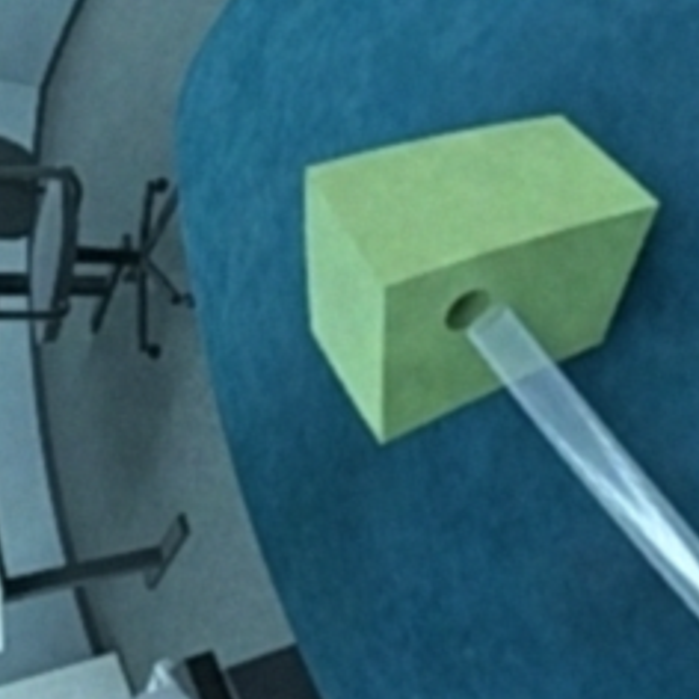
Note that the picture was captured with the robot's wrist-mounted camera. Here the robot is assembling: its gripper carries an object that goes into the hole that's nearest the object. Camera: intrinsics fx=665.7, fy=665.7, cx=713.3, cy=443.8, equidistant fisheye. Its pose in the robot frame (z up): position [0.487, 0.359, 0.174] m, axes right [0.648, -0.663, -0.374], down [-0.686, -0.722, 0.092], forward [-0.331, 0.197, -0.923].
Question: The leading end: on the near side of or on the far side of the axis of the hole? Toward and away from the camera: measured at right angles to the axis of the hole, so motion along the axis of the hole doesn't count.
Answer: Far side
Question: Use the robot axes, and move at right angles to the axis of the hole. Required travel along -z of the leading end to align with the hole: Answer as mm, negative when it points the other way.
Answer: -3.9
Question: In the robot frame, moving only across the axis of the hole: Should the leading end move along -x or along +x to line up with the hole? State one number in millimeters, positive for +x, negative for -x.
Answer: -0.1
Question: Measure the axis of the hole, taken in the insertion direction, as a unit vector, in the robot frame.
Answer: [0.00, 1.00, 0.00]
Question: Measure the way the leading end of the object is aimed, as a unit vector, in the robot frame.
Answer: [0.12, 0.97, 0.20]
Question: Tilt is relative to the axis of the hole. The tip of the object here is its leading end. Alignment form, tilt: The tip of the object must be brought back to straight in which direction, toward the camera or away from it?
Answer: The tip must be brought back 14° away from the camera.
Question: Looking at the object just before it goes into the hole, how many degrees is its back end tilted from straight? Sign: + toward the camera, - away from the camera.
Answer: -14°
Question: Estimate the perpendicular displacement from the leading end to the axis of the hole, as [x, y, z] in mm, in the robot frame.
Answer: [-0.1, 0.0, 3.9]
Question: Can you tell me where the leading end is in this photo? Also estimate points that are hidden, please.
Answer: (487, 319)
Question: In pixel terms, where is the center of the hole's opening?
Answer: (467, 310)
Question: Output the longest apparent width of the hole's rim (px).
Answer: 54
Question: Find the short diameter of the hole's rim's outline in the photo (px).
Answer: 29
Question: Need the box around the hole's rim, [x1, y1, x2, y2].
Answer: [444, 289, 490, 330]
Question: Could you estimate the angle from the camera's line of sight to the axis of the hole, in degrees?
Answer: 56
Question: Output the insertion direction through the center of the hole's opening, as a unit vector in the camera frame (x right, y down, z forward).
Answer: [-0.66, -0.72, 0.20]
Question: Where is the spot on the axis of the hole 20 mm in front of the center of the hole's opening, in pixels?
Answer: (517, 372)
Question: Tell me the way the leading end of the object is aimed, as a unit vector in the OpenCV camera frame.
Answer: [-0.64, -0.77, -0.03]
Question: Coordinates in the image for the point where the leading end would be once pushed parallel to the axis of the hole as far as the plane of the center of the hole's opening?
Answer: (479, 310)
